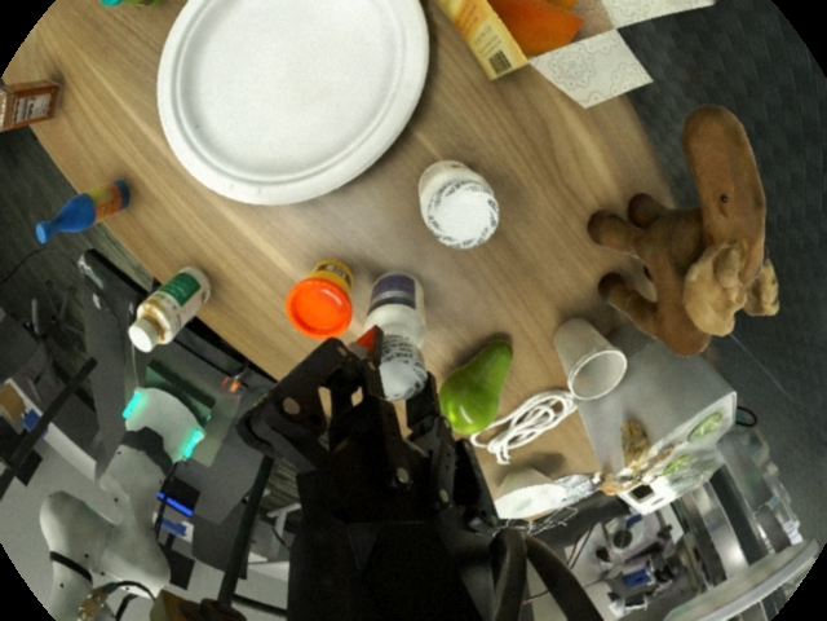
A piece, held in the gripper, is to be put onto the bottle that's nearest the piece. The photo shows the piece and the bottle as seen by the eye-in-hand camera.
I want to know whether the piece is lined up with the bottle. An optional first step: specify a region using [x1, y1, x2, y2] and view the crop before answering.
[330, 290, 460, 420]
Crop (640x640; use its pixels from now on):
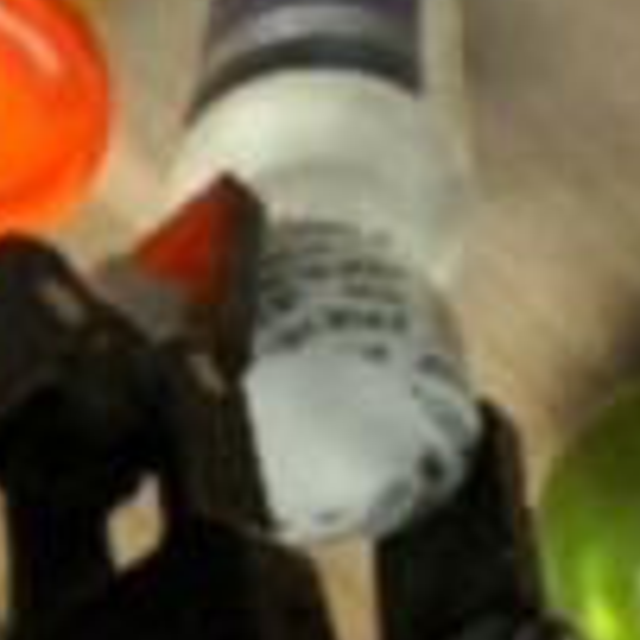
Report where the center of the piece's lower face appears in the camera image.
(315, 346)
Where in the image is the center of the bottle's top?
(315, 304)
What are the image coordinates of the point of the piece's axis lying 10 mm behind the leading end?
(312, 397)
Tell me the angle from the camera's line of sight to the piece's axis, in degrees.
40 deg
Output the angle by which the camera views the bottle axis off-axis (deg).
39 deg
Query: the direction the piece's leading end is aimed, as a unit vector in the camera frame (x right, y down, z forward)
[-0.02, -0.51, 0.86]
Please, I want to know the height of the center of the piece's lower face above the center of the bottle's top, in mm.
14.9 mm
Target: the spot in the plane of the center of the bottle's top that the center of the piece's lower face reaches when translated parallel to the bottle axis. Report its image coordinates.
(318, 276)
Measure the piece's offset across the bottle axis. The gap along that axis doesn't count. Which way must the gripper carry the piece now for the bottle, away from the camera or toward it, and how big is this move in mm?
Away from the camera, 5.0 mm.
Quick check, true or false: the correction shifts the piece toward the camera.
False
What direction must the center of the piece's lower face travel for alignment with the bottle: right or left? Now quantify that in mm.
Left, 0.2 mm
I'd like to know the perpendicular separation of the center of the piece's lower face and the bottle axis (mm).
5.0 mm
